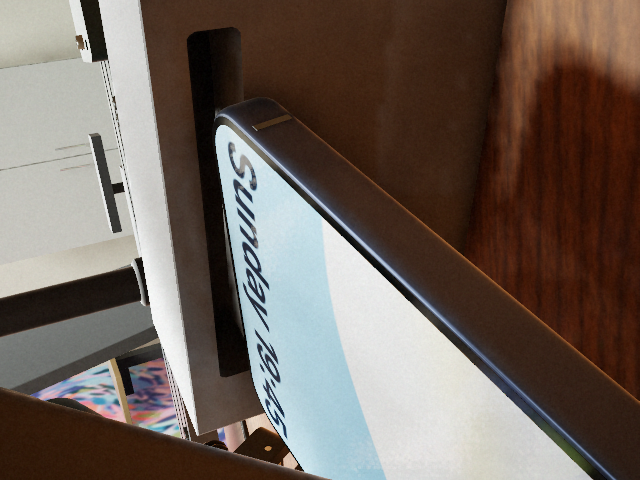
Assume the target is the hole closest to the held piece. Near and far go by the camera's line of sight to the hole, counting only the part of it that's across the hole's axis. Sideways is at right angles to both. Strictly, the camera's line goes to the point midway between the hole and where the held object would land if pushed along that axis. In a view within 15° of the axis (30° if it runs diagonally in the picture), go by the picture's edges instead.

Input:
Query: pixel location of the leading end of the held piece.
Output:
(250, 264)

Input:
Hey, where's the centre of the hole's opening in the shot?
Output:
(228, 231)

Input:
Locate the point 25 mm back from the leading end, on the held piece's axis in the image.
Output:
(319, 348)

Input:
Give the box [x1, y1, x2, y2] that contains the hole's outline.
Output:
[185, 25, 258, 379]

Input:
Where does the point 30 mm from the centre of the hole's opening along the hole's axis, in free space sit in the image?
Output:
(290, 332)

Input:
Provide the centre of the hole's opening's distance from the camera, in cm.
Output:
13.1 cm

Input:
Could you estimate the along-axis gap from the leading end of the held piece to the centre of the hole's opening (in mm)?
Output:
5

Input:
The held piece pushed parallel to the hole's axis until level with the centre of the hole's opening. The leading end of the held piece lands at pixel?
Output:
(242, 251)

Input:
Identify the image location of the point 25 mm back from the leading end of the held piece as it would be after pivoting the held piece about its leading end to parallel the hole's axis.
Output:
(303, 350)

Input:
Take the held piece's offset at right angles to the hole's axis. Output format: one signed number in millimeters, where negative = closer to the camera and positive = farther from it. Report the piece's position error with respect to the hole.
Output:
6

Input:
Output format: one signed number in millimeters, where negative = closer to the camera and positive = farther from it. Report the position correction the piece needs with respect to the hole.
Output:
-6

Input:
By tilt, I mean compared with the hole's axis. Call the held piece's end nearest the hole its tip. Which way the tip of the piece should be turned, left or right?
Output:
It should be turned to the right.

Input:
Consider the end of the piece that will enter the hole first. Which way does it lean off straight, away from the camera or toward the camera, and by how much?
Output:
Toward the camera, 4°

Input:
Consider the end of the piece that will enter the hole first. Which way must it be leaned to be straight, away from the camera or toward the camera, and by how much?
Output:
Away from the camera, 4°

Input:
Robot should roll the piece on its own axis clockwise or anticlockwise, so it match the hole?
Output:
clockwise

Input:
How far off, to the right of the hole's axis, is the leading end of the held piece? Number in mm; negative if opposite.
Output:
0

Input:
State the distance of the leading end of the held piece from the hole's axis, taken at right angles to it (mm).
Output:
6
